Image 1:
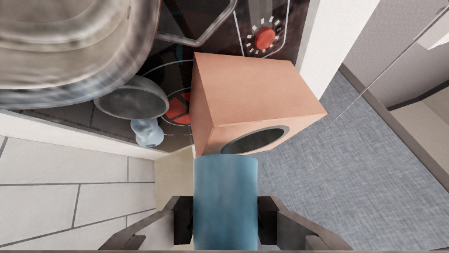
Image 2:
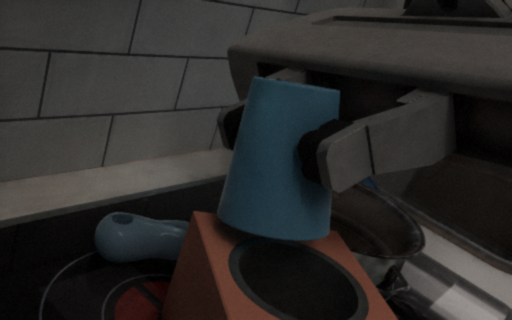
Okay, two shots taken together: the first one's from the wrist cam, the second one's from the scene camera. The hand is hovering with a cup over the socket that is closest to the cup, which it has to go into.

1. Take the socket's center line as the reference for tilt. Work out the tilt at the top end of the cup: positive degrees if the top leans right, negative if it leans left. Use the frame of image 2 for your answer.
-11°
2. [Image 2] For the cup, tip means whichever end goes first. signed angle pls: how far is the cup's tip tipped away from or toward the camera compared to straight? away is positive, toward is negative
-10°
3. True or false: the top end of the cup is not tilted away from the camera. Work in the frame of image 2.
False
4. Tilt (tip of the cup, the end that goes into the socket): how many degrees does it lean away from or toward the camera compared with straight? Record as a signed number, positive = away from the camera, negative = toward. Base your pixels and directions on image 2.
-10°
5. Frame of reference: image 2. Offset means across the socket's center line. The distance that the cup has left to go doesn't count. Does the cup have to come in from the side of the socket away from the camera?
Yes
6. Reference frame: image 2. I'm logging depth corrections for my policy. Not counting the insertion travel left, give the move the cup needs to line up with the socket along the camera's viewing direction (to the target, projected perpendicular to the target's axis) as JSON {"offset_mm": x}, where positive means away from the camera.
{"offset_mm": -18}
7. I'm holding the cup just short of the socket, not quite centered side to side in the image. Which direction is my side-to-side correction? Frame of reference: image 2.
Rightward.
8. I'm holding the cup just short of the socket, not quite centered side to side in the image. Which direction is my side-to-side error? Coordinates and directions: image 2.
Leftward.
